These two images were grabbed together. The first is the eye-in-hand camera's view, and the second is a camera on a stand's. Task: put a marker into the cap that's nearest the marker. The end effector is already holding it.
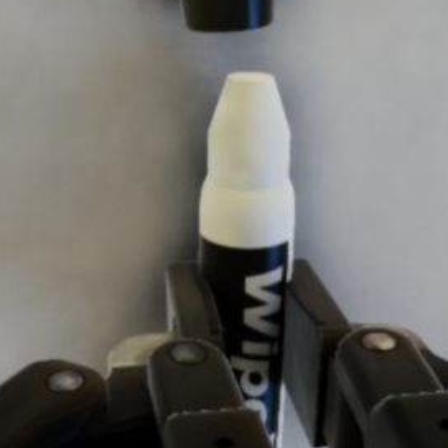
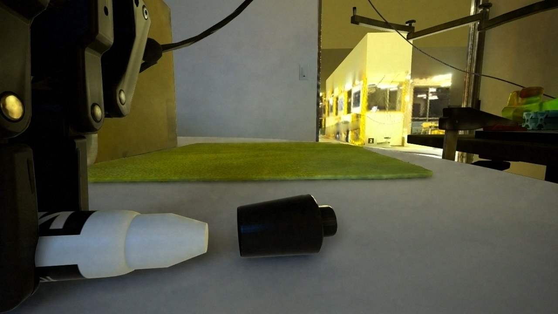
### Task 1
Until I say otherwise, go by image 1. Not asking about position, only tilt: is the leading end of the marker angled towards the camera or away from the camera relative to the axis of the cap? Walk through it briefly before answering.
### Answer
Leading end at x=250, y=76
50 mm back along its center line: x=242, y=332
If it were straight, that would be at x=263, y=326
The difference has a component of 6.7 px towards the camera
At about 2.66 px/mm, that's 6.7 / 2.66 = 2.5 mm
Its rear end leans asin(2.5 / 50) = 3° that way, so its leading end points away from the camera
=> away

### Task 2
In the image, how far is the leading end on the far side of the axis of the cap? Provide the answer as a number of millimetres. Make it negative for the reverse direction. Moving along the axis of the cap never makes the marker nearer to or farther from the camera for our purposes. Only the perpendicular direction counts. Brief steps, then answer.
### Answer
Image 1: leading end at x=250, y=76, cap at x=229, y=21
Image 2: leading end at x=206, y=237, cap at x=240, y=231
Let g be the gap along the axis, d the offset away from image 1's camera, and s the offset to the right in image 1
s ≈ 3.0 mm
In image 1 it looks 9.7 mm out along the axis: 0.98 g - 0.18 d = 9.7
In image 2 it looks 0.6 mm across the axis (down is positive): 0.97 d + 0.25 s = 0.6
Solving: g = 9.9 mm, d = -0.2 mm
=> -0.2

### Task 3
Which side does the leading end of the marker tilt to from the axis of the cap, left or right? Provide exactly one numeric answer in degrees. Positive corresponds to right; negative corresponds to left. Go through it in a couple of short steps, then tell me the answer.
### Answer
Leading end at x=250, y=76
50 mm back along its center line: x=242, y=332
If it were straight, that would be at x=263, y=326
The difference has a component of 21.3 px left
At about 5.15 px/mm, that's 21.3 / 5.15 = 4.1 mm
Its rear end leans asin(4.1 / 50) = 5° that way, so its leading end points right
=> 5
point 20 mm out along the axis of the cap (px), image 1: x=236, y=132
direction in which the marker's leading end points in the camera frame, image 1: [-0.01, -0.93, -0.36]
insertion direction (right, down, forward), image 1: [-0.10, -0.91, -0.39]
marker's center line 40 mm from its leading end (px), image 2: x=49, y=245
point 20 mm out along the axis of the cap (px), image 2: x=170, y=239
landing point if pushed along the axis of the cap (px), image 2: x=241, y=233
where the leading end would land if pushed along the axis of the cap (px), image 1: x=246, y=20

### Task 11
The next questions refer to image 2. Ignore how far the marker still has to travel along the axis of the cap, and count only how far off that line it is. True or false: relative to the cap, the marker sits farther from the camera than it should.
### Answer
False

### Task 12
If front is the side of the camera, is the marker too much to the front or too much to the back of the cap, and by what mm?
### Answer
Too much to the front, 2.9 mm.
